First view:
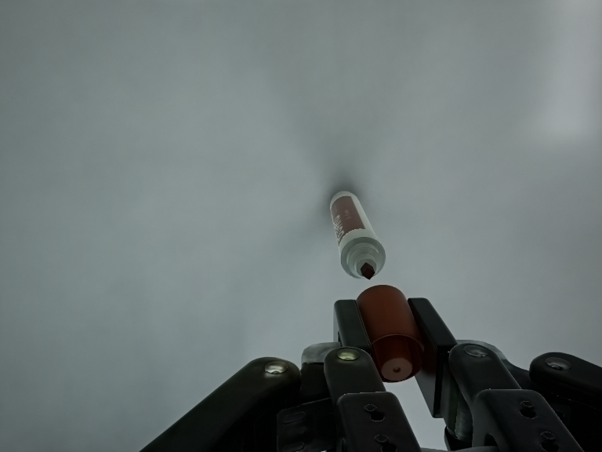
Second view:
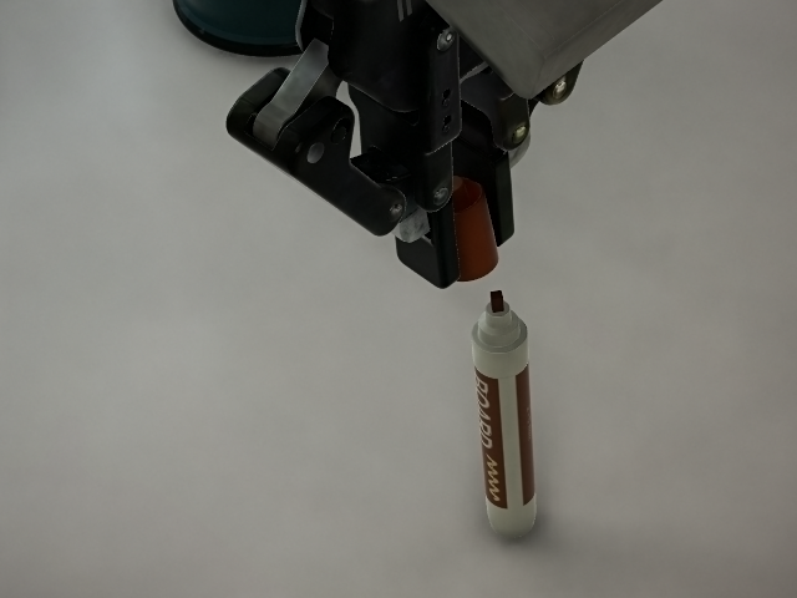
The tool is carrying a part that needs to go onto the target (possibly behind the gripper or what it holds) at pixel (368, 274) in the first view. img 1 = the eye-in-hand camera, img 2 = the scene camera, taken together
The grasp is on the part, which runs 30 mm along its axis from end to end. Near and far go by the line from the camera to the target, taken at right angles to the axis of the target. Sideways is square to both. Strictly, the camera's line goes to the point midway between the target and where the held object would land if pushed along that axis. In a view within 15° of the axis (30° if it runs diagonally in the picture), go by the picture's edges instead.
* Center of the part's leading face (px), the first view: x=380, y=306
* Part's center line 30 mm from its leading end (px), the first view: x=396, y=369
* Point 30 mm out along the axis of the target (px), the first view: x=381, y=310
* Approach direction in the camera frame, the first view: [0.01, -0.27, 0.96]
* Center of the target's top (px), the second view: x=496, y=294
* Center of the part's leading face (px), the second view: x=470, y=263
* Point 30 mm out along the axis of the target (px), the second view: x=491, y=224
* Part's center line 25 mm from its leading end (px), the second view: x=452, y=198
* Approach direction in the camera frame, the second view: [0.08, 0.69, 0.71]
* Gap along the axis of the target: 10.5 mm
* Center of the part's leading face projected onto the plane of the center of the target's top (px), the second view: x=472, y=287
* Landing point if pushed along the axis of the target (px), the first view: x=376, y=294
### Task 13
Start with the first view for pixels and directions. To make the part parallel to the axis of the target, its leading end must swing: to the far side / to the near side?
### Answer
Far side
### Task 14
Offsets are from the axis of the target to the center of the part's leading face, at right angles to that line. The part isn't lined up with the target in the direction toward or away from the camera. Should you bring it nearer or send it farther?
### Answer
Nearer
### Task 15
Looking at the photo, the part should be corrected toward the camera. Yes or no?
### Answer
Yes
